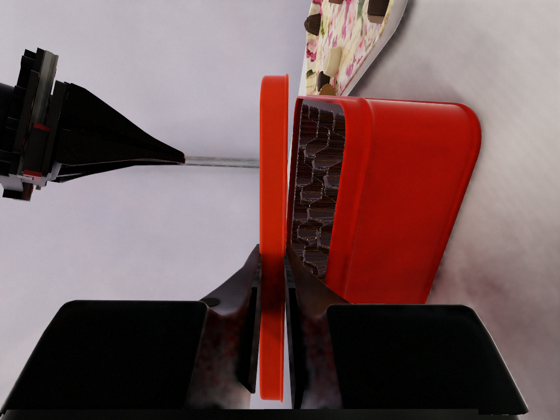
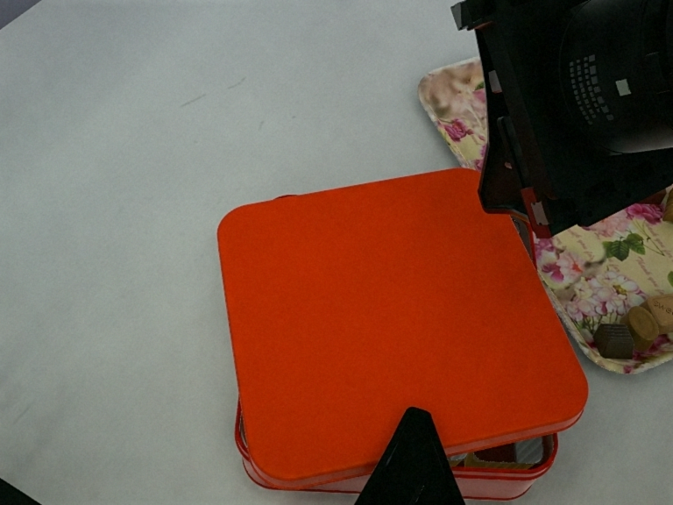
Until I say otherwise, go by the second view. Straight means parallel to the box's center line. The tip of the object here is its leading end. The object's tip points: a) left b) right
b
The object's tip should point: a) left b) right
a
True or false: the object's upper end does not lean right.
true
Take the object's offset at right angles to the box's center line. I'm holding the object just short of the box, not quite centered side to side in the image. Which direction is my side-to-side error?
Leftward.
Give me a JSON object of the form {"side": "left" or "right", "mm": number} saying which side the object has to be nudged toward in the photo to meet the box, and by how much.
{"side": "right", "mm": 6.7}
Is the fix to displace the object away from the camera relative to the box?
Yes
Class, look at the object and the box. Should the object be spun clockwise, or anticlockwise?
clockwise
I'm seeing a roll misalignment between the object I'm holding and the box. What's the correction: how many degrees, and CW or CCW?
15° CW
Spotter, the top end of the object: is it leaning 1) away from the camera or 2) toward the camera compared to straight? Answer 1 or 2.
1
